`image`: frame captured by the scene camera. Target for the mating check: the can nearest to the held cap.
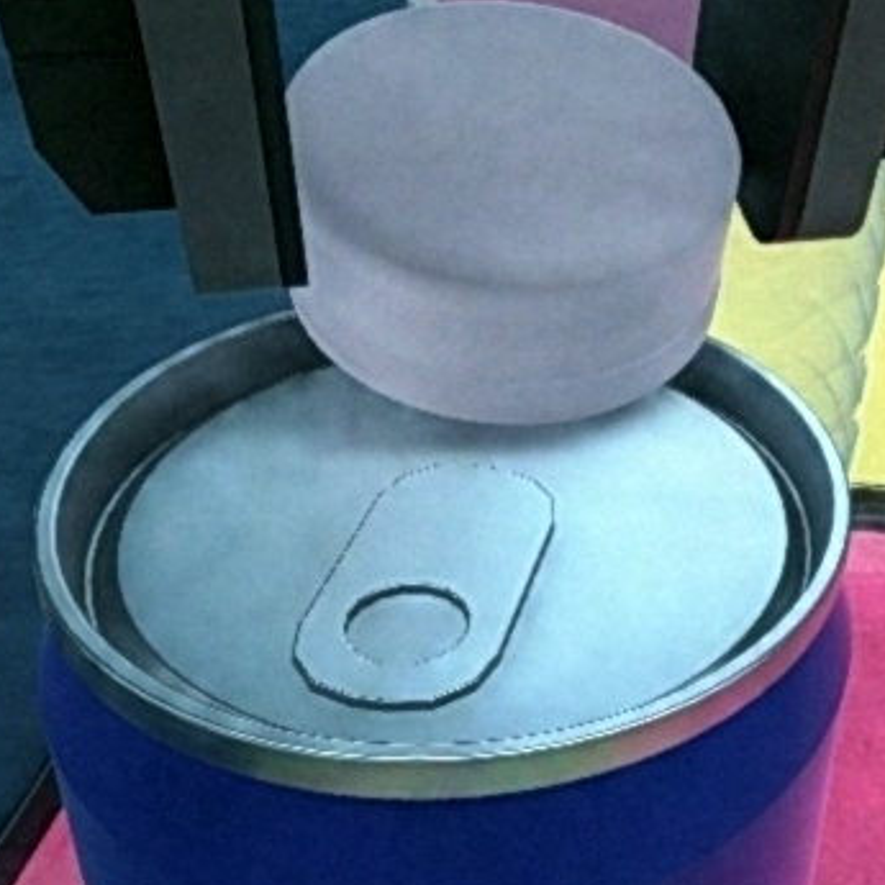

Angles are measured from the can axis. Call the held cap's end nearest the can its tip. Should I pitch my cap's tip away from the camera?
No.

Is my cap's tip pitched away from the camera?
Yes.

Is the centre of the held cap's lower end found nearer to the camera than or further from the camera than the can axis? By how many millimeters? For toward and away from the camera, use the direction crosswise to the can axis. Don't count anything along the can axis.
Further, 22.0 mm

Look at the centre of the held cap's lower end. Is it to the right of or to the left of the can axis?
Right

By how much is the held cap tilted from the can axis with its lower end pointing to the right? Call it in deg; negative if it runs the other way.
-2

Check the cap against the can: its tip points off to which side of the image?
Left

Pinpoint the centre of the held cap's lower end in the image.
[510, 272]

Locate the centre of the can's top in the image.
[471, 499]

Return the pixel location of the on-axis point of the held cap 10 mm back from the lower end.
[516, 170]

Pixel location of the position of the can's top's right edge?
[787, 491]

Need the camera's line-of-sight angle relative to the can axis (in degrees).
53 deg

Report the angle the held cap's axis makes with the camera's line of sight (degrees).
48 deg

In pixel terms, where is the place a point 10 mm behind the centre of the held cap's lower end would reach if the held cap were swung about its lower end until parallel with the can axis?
[510, 153]

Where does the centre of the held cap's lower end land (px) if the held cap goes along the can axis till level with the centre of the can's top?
[510, 334]
